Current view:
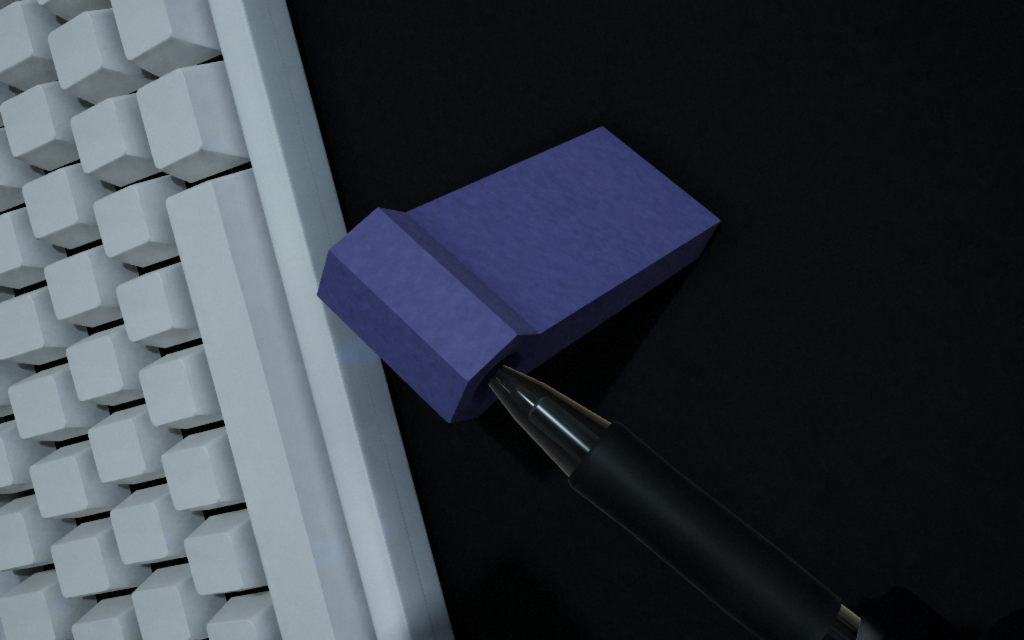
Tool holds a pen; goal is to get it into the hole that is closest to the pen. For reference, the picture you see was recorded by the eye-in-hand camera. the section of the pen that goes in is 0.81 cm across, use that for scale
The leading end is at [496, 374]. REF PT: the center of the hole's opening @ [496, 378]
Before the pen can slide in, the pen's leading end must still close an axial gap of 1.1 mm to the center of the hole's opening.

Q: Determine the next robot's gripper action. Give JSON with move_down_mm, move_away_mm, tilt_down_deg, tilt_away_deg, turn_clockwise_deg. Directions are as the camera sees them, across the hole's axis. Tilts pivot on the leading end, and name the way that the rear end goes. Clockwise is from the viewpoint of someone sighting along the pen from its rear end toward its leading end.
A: {"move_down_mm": 0.3, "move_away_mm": 4.9, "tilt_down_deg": 5, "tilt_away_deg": -9, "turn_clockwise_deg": 0}
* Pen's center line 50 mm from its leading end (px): [785, 602]
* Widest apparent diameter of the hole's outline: 70 px
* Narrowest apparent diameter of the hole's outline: 20 px
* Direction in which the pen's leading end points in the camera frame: [-0.78, -0.61, 0.16]
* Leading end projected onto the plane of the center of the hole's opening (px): [491, 370]
